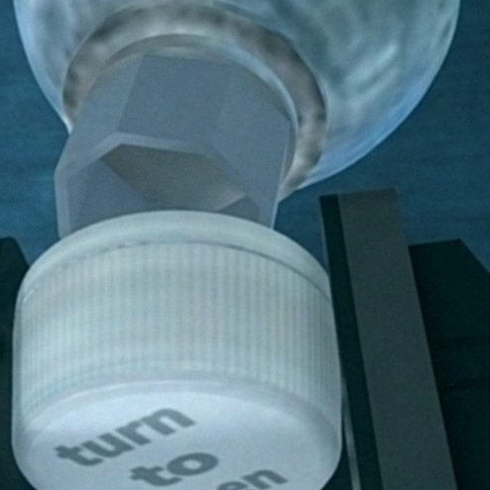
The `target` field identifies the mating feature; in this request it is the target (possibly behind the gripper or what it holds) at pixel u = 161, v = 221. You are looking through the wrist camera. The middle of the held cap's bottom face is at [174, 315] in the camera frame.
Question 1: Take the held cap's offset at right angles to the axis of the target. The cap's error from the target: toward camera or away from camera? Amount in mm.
Toward camera, 3 mm.

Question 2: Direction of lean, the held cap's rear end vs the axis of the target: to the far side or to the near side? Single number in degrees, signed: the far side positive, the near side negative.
1

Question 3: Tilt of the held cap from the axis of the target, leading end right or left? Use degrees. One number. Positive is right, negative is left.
-12

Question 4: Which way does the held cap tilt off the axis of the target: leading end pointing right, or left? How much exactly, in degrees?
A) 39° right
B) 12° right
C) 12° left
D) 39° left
C

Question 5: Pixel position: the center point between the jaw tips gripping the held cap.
[174, 321]

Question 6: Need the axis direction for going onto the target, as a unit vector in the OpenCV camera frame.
[0.25, -0.75, 0.62]

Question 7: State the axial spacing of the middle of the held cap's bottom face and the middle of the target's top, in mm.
15 mm

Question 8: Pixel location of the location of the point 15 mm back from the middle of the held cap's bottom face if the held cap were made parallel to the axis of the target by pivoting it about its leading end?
[141, 441]
